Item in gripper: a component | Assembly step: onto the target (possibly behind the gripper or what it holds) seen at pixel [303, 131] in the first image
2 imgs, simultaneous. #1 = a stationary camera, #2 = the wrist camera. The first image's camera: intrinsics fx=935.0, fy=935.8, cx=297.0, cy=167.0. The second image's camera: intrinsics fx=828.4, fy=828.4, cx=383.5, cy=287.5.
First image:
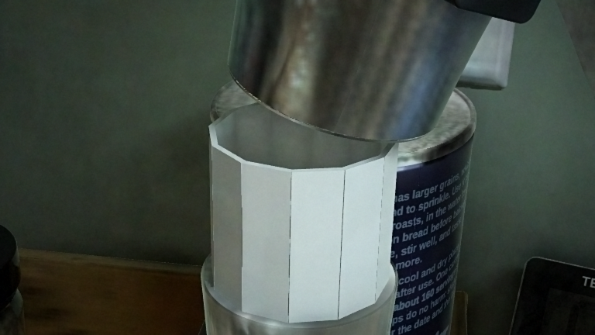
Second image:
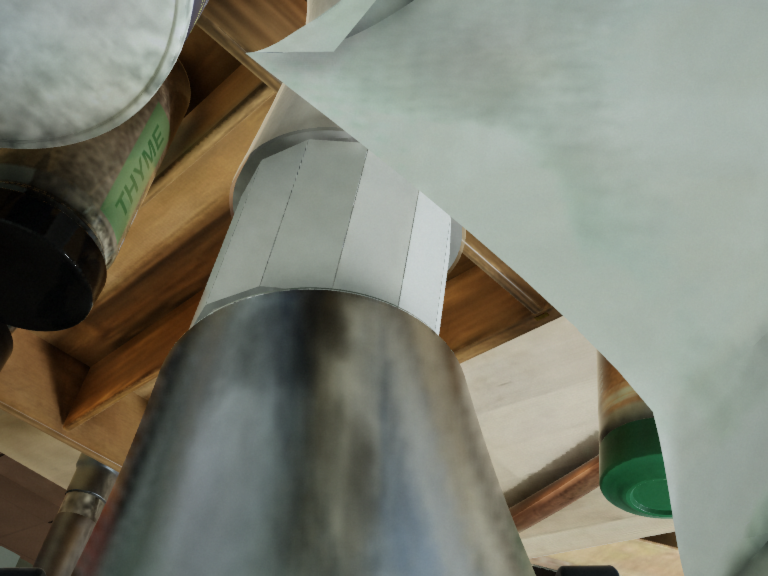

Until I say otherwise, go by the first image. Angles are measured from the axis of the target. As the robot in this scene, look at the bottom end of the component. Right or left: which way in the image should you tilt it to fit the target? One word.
right
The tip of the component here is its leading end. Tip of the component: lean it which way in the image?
Right
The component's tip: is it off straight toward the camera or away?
Away, by 3°.
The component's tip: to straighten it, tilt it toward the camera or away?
Toward, by 3°.
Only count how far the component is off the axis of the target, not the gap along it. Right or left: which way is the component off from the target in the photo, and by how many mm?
Right, 6.3 mm
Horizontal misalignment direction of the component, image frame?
right
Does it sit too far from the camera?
Yes.
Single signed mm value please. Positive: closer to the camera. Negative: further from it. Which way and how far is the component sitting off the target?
-0.7
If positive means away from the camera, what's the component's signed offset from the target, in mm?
+0.7 mm
